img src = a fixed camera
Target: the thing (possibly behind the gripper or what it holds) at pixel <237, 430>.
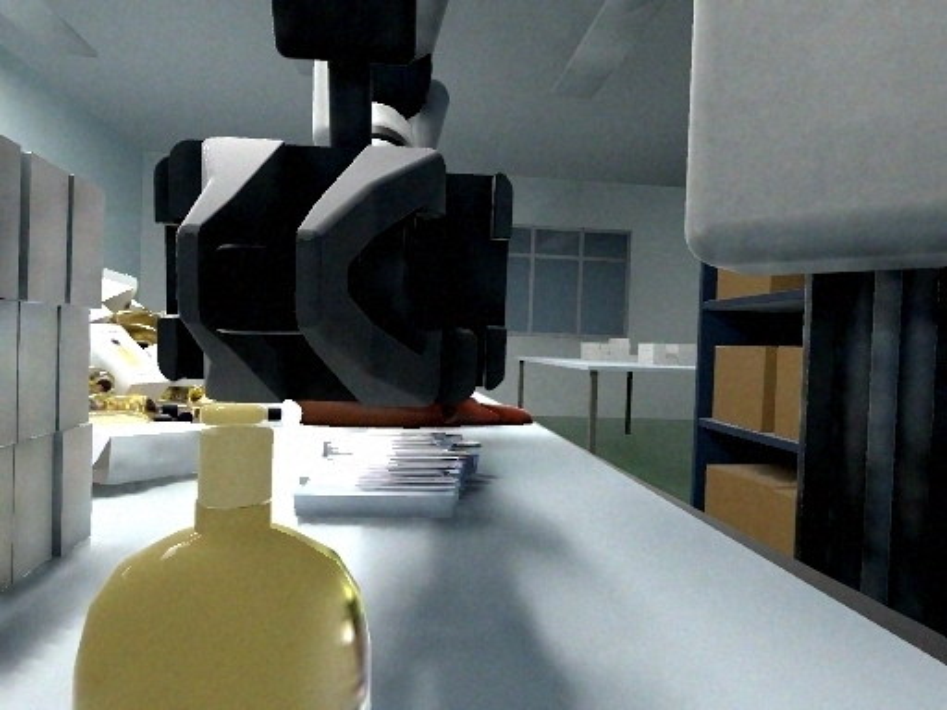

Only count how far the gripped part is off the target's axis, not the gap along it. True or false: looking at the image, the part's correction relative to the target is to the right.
False
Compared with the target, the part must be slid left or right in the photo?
Left
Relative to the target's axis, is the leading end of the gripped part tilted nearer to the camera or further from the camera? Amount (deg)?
4 deg further
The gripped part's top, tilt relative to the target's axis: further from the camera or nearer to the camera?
nearer
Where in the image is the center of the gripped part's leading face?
x=262, y=331
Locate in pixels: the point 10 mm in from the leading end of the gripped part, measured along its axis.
x=263, y=272
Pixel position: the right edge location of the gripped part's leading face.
x=308, y=332
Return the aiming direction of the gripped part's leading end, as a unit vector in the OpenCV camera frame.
[-0.04, 1.00, 0.09]
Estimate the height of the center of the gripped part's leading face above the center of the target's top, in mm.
16.4
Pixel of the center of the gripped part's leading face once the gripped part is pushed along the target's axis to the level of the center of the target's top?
x=259, y=428
